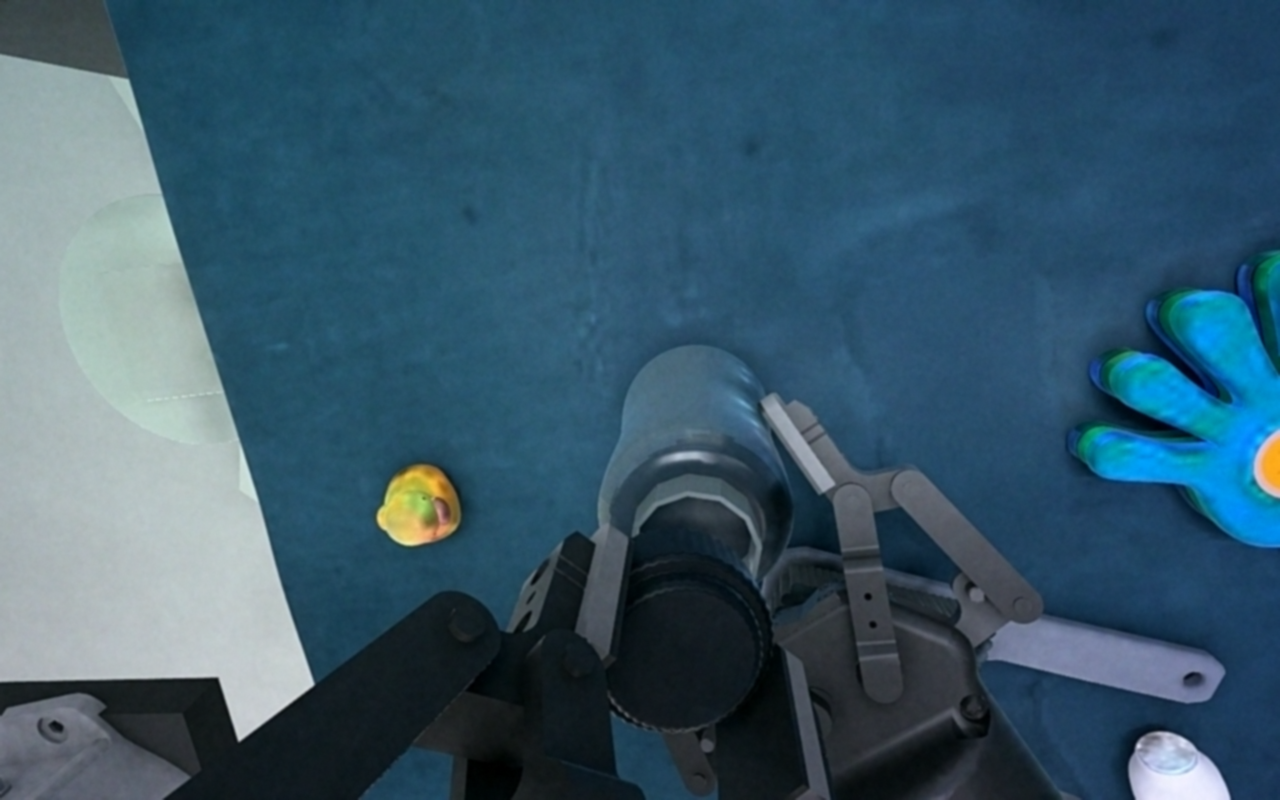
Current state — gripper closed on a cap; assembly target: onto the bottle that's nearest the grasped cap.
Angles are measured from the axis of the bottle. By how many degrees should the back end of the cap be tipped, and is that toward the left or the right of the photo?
9°, toward the left.

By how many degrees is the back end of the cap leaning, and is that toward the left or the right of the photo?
9°, toward the right.

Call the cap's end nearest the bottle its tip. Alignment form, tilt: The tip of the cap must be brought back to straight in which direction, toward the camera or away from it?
The tip must be brought back 6° toward the camera.

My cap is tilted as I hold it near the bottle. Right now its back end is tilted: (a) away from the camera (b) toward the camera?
b

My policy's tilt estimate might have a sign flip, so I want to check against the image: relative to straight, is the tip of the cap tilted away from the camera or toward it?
The tip is tilted away from the camera.

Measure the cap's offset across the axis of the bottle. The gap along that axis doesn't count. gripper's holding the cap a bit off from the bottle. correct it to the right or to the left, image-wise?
to the right

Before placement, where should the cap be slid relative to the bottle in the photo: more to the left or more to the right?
It should be slid more to the right.
